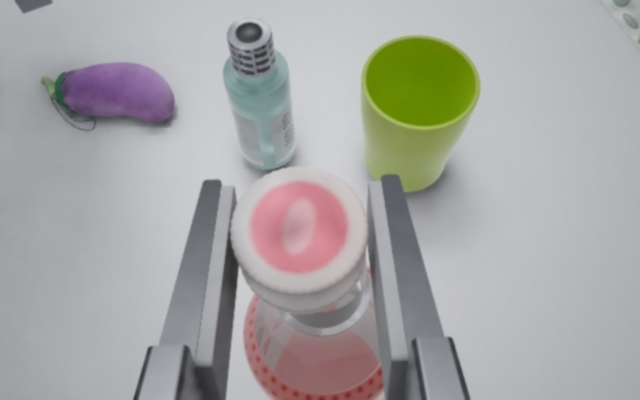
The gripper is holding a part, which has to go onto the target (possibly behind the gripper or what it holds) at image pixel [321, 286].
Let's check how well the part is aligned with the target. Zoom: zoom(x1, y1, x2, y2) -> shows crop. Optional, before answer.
zoom(210, 140, 470, 400)
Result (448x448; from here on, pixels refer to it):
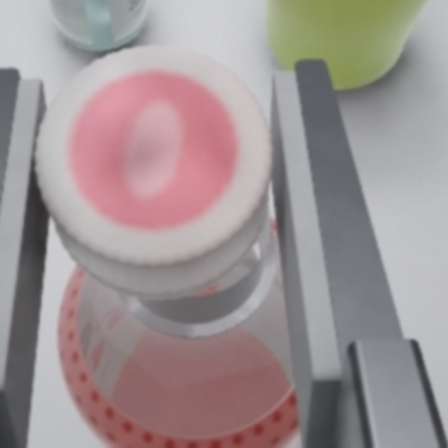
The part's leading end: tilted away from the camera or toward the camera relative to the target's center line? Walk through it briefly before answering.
Leading end at [159, 192]
10 mm back along its center line: [156, 169]
If it were straight, that would be at [156, 164]
The difference has a component of 4.9 px toward the camera
At about 7.04 px/mm, that's 4.9 / 7.04 = 0.7 mm
Its upper end leans asin(0.7 / 10) = 4° that way, so its leading end points away from the camera
So: away
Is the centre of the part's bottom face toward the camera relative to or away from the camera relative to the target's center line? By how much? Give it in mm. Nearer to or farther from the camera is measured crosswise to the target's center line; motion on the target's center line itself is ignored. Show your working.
Leading end at [159, 192], target at [192, 251]
Gap along the axis ≈ 42.2 mm
Pushed straight on, it lands at [169, 281]
Its miss has a component of 27.9 px toward the camera
Scale that way ≈ 5.42 px/mm
Offset = 27.9 / 5.42 = 5.1 mm
So: toward, 5.1 mm
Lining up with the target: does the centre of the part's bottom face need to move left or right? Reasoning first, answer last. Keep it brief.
Leading end at [159, 192], target at [192, 251]
Gap along the axis ≈ 42.2 mm
Pushed straight on, it lands at [169, 281]
Its miss has a component of 25.3 px left
Scale that way ≈ 5.61 px/mm
Offset = 25.3 / 5.61 = 4.5 mm
So: right
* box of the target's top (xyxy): [107, 173, 276, 336]
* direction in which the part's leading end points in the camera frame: [0.01, 0.39, 0.92]
